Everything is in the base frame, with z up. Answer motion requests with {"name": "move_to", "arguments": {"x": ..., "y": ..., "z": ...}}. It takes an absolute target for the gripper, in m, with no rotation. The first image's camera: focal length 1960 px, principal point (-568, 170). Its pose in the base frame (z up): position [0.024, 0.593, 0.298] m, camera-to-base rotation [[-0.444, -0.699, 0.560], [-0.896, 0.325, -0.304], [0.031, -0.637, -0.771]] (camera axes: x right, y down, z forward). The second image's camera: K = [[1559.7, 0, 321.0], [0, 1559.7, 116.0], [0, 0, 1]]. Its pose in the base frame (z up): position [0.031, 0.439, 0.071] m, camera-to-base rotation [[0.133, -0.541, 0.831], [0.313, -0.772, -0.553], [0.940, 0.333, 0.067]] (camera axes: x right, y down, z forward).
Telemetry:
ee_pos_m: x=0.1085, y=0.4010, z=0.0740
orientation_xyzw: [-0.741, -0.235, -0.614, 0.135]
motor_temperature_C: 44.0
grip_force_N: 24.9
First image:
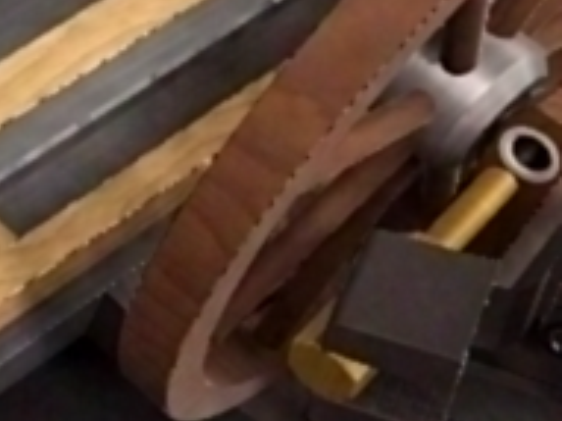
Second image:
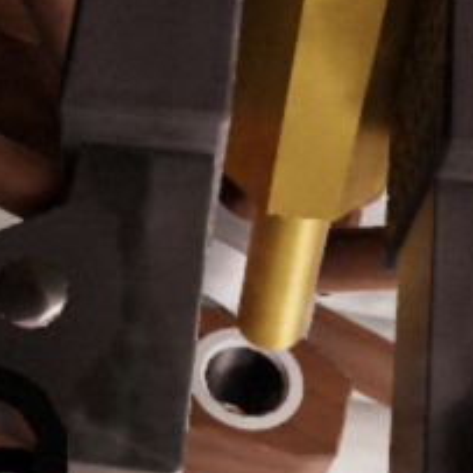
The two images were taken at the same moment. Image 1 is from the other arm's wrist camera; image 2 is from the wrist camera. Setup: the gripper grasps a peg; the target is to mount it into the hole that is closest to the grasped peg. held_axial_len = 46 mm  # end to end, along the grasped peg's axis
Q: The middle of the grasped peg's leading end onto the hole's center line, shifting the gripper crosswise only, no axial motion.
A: {"name": "move_to", "arguments": {"x": 0.1088, "y": 0.4011, "z": 0.0738}}
